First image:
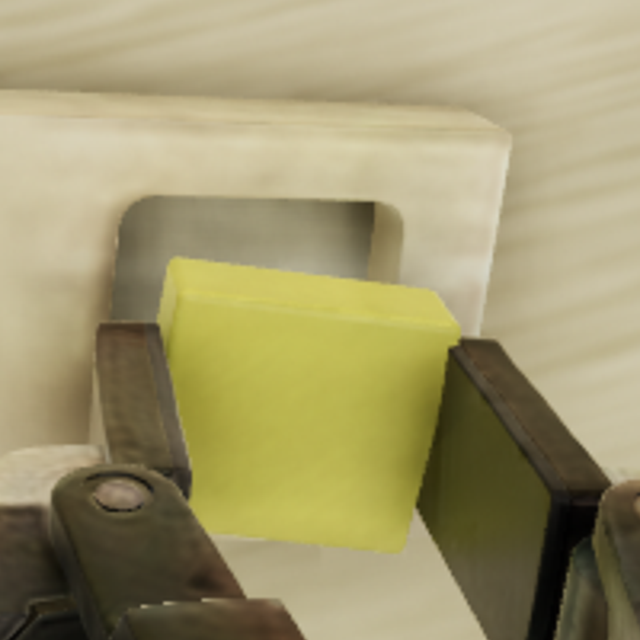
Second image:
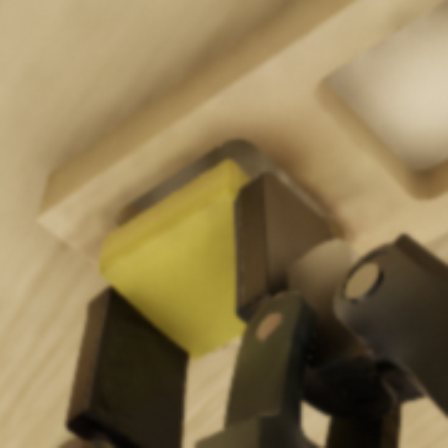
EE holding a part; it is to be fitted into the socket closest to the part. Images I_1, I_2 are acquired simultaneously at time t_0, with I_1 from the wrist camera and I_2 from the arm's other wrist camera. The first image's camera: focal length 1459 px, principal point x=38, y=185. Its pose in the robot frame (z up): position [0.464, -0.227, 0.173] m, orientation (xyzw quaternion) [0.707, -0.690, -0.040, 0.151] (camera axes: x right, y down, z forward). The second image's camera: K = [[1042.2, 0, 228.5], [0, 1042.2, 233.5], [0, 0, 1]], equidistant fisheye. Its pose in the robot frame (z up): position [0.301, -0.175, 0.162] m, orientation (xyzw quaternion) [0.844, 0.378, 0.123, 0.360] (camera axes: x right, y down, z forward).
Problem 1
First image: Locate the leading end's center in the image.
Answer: x=278, y=385
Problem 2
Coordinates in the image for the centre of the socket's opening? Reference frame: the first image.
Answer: x=250, y=340
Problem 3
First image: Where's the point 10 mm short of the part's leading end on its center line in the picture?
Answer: x=294, y=425
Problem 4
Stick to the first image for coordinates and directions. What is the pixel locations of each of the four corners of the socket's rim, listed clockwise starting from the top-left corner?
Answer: x=120, y=192, x=409, y=201, x=369, y=476, x=94, y=476
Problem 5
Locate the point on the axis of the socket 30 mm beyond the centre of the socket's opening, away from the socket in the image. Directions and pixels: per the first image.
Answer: x=336, y=449
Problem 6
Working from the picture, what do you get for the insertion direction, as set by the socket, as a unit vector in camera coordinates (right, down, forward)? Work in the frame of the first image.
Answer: [-0.15, -0.27, 0.95]
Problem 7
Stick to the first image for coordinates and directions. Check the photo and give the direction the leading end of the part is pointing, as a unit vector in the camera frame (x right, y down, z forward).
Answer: [-0.03, -0.32, 0.95]
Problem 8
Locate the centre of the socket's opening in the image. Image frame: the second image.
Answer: x=232, y=230
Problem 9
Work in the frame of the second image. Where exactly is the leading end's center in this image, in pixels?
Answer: x=211, y=246
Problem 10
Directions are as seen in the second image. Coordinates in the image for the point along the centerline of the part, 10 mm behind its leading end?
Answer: x=210, y=279
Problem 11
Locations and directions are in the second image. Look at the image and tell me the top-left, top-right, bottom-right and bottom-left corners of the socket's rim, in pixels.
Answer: x=106, y=218, x=240, y=131, x=358, y=242, x=226, y=313
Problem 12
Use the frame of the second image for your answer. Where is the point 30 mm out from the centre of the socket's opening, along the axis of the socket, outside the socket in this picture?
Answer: x=222, y=347
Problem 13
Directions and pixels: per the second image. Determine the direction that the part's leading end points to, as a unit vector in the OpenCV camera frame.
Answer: [0.02, -0.60, 0.80]
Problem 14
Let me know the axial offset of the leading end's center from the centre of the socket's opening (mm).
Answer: 5.8 mm
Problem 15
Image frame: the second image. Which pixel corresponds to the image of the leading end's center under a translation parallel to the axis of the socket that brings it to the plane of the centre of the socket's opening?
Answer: x=214, y=225
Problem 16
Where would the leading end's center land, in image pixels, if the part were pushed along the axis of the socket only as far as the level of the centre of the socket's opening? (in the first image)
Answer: x=263, y=365
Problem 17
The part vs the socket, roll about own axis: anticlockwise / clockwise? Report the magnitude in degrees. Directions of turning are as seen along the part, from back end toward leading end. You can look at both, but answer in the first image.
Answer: Clockwise, 4°
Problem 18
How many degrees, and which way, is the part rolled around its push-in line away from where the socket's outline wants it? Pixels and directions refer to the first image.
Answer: 4° clockwise.
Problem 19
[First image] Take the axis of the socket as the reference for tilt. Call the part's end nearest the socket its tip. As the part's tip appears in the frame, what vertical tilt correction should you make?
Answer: Tip tilted down
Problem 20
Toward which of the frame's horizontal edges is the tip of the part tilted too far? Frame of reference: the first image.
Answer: Toward the top edge
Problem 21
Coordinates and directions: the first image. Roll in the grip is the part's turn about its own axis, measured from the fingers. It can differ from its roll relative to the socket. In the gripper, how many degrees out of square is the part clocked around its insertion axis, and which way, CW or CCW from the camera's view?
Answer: 6° CW
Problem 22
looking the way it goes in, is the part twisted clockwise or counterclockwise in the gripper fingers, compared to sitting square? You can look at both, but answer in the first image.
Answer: clockwise
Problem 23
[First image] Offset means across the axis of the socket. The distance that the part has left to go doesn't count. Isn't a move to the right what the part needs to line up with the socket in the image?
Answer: No
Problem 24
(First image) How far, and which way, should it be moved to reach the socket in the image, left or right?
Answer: 1.8 mm left
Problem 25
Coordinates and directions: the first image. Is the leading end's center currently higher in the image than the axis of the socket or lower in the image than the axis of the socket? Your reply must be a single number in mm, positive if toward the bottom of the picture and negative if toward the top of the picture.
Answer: 3.4
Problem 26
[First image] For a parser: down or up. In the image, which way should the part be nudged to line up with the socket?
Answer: up
